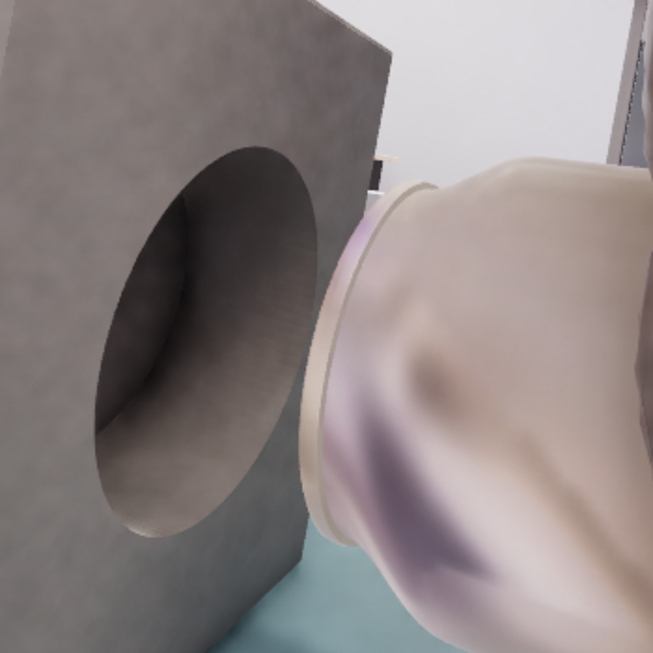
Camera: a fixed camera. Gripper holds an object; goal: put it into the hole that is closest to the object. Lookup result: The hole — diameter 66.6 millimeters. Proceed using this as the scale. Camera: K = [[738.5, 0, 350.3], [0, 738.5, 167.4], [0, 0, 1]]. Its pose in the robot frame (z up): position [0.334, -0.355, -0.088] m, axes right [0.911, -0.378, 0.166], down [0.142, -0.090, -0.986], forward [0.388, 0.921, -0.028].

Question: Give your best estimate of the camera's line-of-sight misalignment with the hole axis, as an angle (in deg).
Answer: 62°
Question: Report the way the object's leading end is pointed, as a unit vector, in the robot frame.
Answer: [-0.66, 0.75, -0.04]
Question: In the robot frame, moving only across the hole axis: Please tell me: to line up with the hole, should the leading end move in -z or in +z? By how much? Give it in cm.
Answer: -z, 0.53 cm
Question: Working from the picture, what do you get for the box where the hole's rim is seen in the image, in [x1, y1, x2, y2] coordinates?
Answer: [94, 147, 317, 536]
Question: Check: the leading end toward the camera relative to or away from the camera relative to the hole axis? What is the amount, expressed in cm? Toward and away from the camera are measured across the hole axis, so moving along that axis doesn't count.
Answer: toward, 0.50 cm
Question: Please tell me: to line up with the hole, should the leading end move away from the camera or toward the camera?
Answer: away
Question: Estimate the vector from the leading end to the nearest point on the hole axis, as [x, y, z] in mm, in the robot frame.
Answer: [2.6, 2.5, -5.3]
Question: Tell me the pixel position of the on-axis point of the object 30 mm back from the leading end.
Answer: (586, 404)
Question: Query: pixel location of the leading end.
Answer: (386, 353)
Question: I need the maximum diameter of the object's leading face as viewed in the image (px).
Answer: 371 px
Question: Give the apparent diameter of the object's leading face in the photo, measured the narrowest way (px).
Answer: 130 px
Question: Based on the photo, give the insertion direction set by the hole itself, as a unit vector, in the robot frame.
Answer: [-0.70, 0.71, 0.00]
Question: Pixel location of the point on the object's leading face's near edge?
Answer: (311, 328)
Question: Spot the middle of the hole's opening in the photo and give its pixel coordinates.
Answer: (231, 335)
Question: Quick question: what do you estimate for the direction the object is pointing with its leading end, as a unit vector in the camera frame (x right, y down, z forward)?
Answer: [-0.89, -0.12, 0.44]
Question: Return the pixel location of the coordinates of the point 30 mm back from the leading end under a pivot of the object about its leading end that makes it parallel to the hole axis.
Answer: (586, 409)
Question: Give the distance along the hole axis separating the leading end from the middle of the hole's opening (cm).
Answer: 2.95 cm
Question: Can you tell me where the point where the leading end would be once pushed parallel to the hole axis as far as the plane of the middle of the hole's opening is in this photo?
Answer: (225, 308)
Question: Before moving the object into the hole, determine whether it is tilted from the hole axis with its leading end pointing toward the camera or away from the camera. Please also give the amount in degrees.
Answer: away, 4°
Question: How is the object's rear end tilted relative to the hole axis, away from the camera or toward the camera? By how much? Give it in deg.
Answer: toward, 4°
